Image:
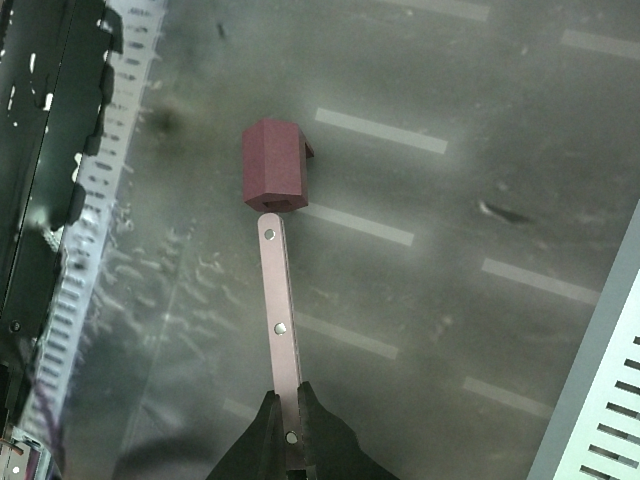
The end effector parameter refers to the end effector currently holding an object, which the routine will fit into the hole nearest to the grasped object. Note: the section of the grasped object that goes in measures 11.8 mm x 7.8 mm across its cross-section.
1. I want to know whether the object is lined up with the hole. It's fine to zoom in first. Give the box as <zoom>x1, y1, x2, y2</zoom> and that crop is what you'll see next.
<zoom>210, 180, 320, 290</zoom>
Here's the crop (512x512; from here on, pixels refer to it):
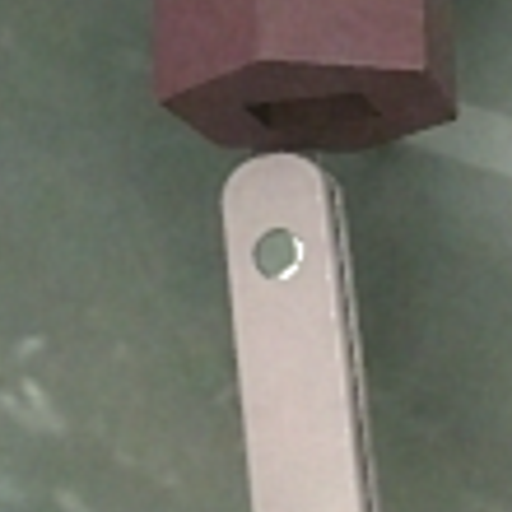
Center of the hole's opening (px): [313, 111]
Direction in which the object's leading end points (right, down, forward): [-0.14, -0.97, 0.19]
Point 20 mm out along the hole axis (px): [319, 297]
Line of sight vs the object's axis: 72°
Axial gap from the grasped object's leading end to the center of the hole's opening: 2.8 mm
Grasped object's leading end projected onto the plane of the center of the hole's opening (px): [278, 135]
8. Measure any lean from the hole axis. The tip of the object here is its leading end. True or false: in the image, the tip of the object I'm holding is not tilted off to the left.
False
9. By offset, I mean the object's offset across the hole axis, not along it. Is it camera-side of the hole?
No.
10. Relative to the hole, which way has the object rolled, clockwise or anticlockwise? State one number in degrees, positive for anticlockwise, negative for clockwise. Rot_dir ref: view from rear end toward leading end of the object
1
